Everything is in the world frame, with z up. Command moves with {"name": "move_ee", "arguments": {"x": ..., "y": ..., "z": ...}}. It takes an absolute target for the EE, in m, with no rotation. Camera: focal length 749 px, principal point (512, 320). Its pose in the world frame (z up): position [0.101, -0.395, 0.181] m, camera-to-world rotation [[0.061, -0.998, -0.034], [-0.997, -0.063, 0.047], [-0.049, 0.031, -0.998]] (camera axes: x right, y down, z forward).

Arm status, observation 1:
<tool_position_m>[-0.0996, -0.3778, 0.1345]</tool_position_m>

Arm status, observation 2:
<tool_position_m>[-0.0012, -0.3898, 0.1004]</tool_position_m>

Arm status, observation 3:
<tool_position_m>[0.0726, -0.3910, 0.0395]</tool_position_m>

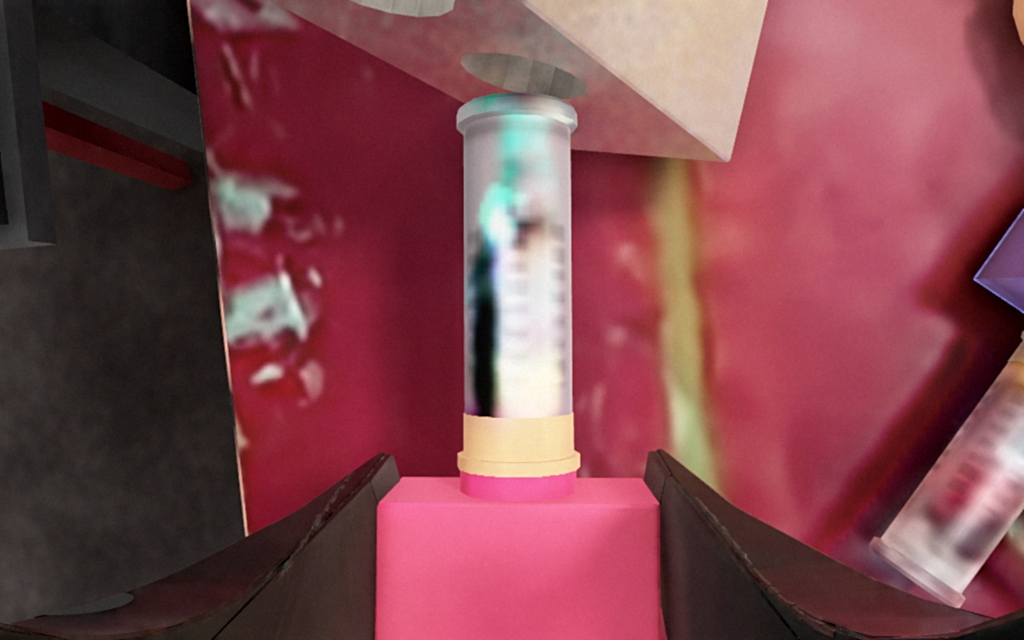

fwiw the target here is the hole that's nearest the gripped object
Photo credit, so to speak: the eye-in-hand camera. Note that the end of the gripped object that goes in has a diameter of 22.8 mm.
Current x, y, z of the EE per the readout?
[0.0726, -0.3910, 0.0395]

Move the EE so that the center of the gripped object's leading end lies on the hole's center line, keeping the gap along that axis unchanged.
{"name": "move_ee", "arguments": {"x": 0.0725, "y": -0.3915, "z": 0.0452}}

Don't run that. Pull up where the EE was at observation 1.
[-0.0996, -0.3778, 0.1345]

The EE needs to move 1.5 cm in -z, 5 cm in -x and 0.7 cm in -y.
{"name": "move_ee", "arguments": {"x": 0.0226, "y": -0.3980, "z": 0.0245}}
